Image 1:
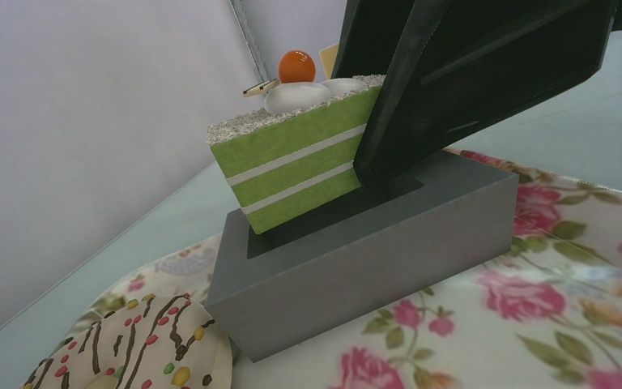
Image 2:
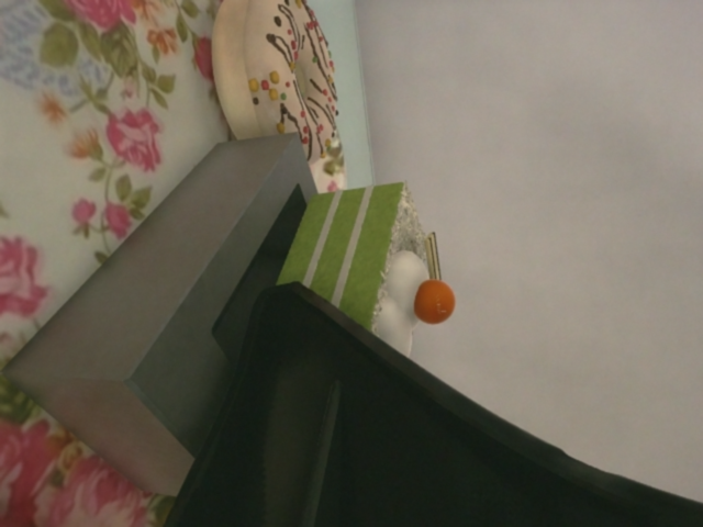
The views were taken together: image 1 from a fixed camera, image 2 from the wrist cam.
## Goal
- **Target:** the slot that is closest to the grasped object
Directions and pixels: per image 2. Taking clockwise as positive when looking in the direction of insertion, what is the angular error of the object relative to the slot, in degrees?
-10°
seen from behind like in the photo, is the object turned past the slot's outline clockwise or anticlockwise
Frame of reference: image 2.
anticlockwise
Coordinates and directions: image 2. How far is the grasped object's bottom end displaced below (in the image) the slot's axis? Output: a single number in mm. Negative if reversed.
5
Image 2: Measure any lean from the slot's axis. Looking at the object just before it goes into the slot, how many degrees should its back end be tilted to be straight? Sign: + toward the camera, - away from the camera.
-5°
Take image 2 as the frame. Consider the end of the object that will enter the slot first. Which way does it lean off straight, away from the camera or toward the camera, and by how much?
Away from the camera, 5°
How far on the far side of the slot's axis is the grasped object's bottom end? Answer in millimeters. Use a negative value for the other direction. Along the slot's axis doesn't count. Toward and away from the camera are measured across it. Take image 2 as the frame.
2
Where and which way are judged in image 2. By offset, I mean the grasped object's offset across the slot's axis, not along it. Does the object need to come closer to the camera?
Yes.
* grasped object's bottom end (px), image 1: x=322, y=182
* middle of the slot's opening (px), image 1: x=326, y=201
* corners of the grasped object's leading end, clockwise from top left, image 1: x=243, y=199, x=366, y=146, x=410, y=163, x=256, y=236
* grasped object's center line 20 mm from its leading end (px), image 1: x=310, y=135
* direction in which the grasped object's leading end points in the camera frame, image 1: [0.24, 0.82, 0.52]
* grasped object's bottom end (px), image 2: x=301, y=298
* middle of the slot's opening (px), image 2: x=280, y=282
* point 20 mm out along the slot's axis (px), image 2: x=342, y=281
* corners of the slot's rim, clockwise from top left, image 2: x=298, y=181, x=324, y=252, x=258, y=407, x=209, y=332
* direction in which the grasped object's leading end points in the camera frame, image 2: [-0.91, 0.04, 0.41]
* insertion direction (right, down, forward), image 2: [-0.95, 0.03, 0.33]
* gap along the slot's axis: 6 mm
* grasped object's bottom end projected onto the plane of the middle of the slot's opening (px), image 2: x=284, y=298
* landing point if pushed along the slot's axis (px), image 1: x=327, y=194
